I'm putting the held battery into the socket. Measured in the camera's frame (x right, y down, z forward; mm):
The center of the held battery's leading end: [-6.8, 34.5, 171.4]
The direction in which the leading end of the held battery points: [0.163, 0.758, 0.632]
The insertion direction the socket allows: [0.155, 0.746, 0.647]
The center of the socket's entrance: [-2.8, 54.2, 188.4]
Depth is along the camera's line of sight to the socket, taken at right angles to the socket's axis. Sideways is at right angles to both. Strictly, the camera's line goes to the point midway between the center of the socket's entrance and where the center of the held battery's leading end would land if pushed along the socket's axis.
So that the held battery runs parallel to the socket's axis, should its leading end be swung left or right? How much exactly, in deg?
0 degrees
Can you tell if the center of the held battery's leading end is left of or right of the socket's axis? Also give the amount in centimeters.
Right, 0.01 cm
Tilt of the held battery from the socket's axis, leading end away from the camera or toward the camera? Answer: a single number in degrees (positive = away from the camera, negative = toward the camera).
-1
